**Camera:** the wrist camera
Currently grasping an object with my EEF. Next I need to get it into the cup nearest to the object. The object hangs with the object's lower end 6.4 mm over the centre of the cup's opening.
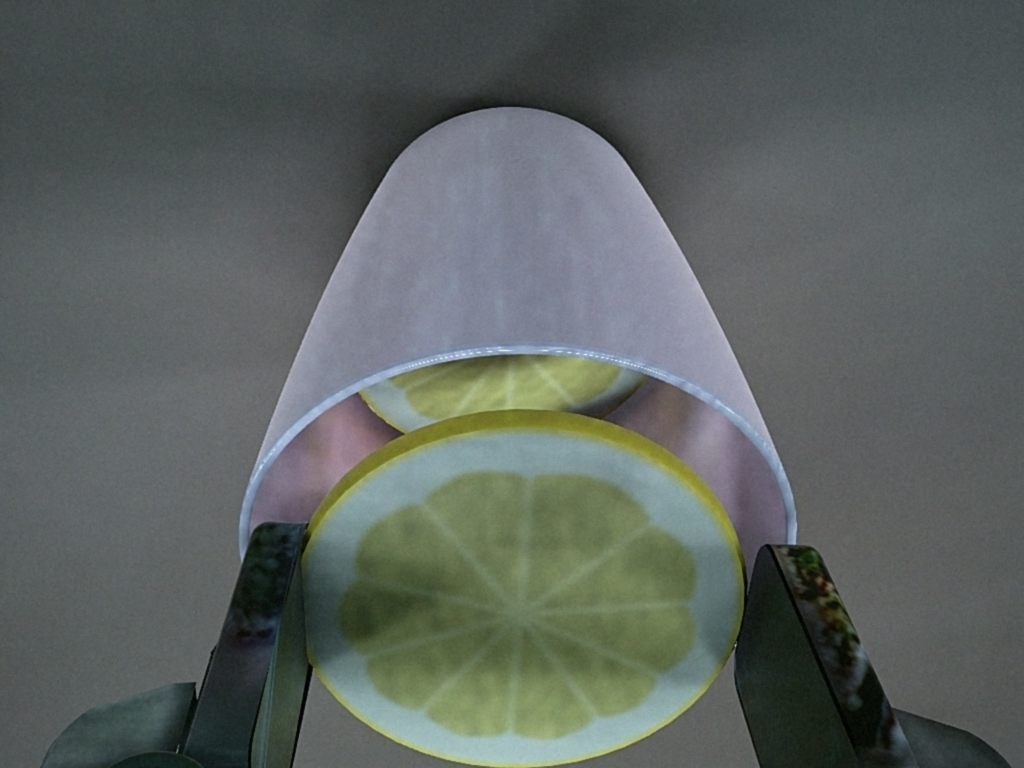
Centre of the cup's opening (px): [518, 565]
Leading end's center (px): [519, 596]
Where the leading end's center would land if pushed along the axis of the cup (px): [518, 558]
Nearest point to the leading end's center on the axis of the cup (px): [519, 602]
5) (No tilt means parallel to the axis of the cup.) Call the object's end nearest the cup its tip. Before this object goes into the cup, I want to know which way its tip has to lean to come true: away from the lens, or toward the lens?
Toward the lens
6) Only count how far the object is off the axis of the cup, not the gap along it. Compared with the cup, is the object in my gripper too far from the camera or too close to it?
It's too close to the camera.
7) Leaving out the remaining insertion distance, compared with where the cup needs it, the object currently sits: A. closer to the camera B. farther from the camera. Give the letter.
A
